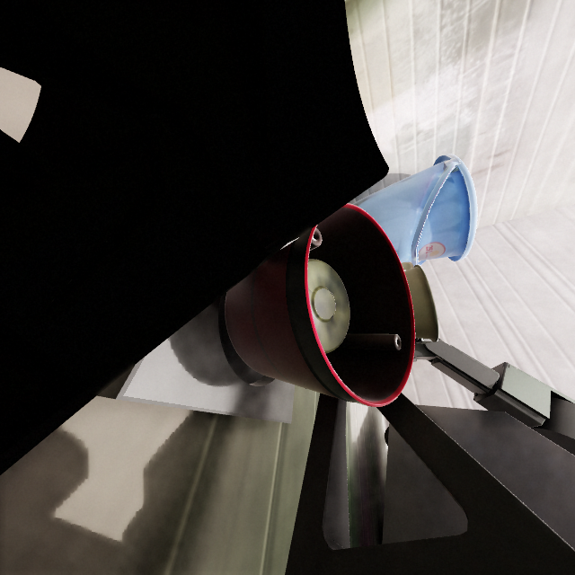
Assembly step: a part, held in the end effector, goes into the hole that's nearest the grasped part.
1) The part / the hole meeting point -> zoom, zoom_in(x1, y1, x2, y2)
zoom_in(60, 170, 370, 480)
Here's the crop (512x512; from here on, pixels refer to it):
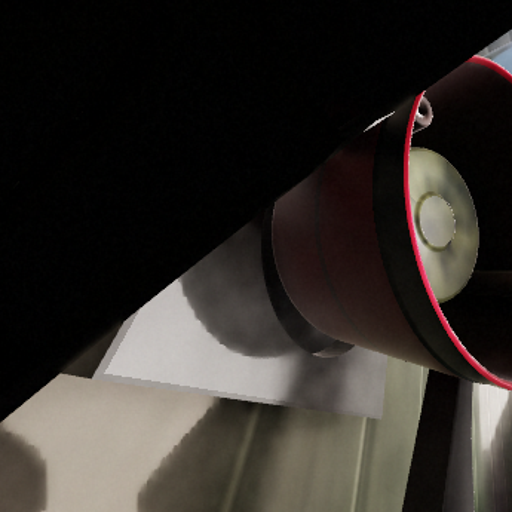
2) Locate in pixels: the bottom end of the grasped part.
[369, 232]
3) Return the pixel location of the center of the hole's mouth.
[338, 247]
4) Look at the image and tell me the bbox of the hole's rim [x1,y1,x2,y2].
[262, 153, 382, 356]
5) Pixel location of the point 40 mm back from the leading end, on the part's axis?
[475, 214]
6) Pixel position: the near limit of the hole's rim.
[261, 260]
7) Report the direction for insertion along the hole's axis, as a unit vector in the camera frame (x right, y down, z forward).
[-0.88, 0.18, 0.45]
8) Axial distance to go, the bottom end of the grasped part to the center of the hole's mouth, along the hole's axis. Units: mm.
13.8 mm
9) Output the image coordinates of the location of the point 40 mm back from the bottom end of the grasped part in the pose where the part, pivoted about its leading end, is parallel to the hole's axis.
[498, 213]
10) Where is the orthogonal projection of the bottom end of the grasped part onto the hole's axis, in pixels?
[372, 243]
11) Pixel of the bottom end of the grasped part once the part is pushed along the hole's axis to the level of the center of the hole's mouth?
[335, 237]
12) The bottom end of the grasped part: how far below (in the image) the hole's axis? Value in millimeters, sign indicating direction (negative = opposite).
-3.8
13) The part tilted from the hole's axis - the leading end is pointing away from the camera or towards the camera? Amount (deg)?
away, 23.3 degrees
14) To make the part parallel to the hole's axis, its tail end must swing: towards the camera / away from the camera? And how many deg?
away, 23.3 degrees
